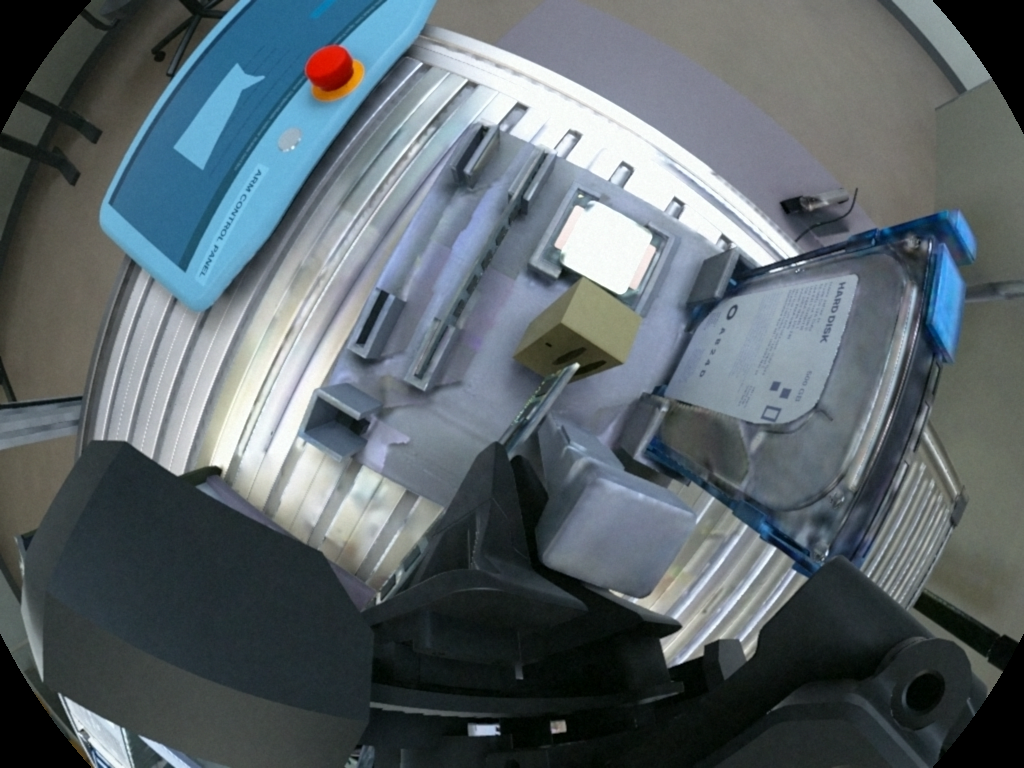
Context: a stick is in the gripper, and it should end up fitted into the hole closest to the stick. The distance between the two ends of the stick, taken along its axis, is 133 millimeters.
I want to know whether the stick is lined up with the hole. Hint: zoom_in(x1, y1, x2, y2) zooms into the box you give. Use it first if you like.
zoom_in(320, 310, 670, 660)
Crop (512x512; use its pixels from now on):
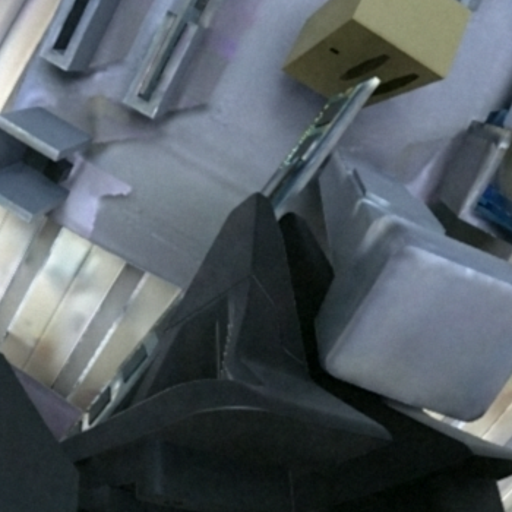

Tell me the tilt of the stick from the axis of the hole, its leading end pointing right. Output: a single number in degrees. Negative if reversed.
11

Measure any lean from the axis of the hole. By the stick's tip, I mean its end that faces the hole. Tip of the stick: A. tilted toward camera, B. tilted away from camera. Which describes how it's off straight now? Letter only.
B

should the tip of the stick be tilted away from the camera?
no

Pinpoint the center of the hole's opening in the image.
[363, 68]

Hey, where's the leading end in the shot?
[353, 89]

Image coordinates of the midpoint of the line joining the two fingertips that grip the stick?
[260, 213]

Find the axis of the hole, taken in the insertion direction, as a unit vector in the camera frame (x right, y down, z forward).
[0.44, -0.86, 0.27]

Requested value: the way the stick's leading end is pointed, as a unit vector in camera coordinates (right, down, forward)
[0.60, -0.74, 0.31]

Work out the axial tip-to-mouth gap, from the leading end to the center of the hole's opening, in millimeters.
6.9

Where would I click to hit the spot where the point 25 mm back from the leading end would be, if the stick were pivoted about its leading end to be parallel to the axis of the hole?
[316, 167]

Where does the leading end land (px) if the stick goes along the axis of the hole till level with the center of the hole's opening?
[362, 69]
